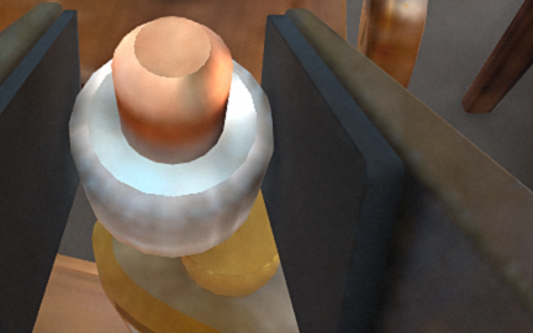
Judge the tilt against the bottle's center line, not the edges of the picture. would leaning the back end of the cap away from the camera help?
yes
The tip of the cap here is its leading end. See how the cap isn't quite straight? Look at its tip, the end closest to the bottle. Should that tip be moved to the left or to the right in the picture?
Right
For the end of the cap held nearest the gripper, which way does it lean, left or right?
right
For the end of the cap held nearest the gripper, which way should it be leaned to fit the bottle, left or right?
left
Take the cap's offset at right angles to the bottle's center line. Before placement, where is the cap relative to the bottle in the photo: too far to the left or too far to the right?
It's too far to the left.
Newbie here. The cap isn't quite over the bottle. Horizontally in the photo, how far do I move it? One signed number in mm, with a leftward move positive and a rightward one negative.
-11 mm
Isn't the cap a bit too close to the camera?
Yes
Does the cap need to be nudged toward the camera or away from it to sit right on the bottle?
Away from it
